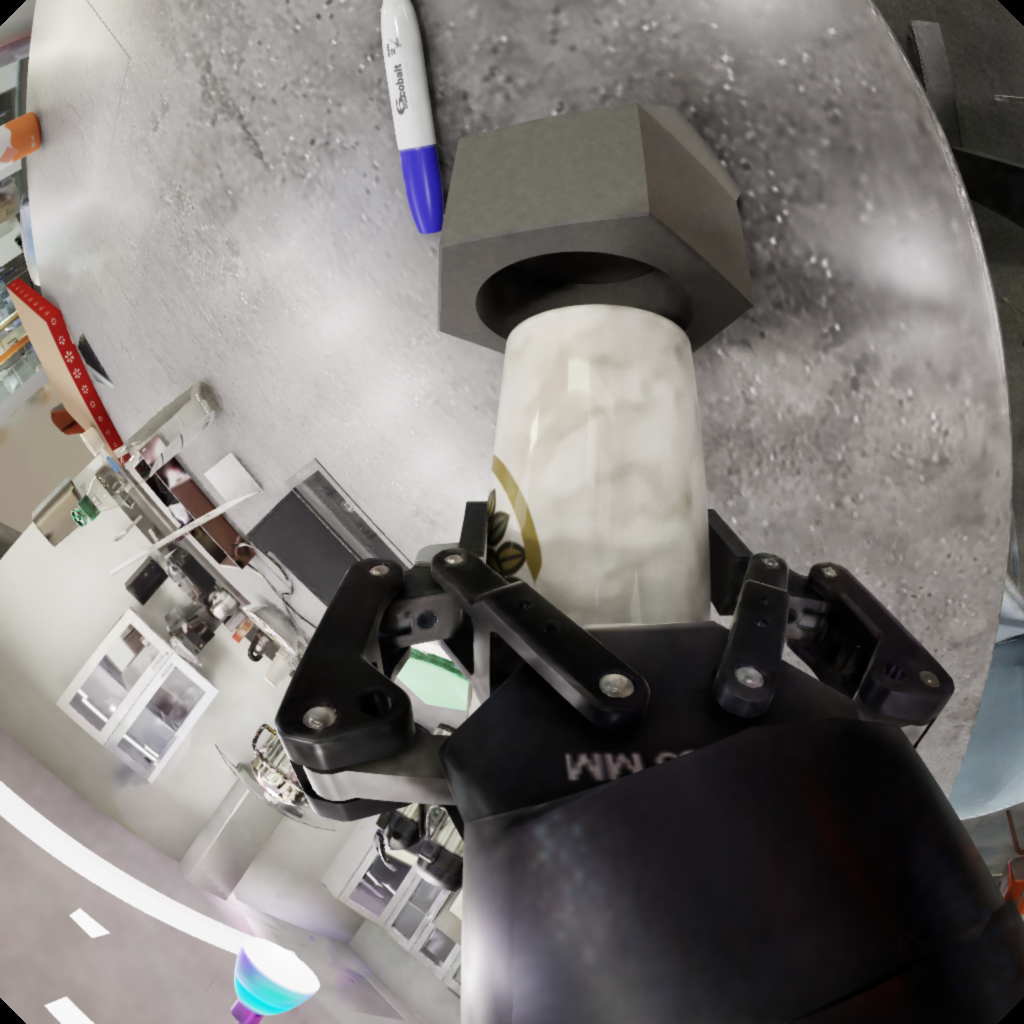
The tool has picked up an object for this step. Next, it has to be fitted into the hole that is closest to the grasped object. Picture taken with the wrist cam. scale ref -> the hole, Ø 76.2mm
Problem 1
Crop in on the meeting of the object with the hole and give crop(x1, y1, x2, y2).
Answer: crop(360, 80, 910, 630)
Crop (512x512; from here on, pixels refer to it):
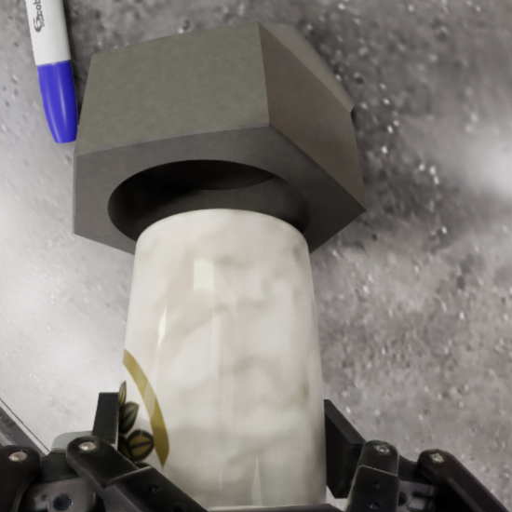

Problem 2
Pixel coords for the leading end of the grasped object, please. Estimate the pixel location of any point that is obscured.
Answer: [221, 242]

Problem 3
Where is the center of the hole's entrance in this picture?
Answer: [208, 218]

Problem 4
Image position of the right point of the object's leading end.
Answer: [303, 245]

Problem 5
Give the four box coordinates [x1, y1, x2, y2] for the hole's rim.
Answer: [107, 159, 310, 257]

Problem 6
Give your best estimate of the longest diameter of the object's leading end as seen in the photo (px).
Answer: 166

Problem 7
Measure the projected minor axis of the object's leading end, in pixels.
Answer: 63

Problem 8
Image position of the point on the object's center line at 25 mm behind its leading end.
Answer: [222, 304]

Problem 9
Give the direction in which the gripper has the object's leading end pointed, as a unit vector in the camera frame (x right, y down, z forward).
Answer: [0.03, -1.00, 0.03]

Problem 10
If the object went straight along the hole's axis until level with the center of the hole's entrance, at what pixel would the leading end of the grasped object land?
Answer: [221, 227]

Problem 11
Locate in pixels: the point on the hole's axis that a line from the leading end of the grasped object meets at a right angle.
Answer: [208, 233]

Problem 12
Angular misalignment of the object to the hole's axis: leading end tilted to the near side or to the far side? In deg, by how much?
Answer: 3 deg to the near side

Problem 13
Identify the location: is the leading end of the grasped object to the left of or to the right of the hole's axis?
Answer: Right

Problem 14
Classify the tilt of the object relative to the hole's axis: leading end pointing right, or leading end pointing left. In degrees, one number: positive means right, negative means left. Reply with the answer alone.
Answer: -2

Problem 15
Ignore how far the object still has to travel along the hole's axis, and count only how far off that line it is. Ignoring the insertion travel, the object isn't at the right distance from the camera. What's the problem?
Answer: It's too far from the camera.
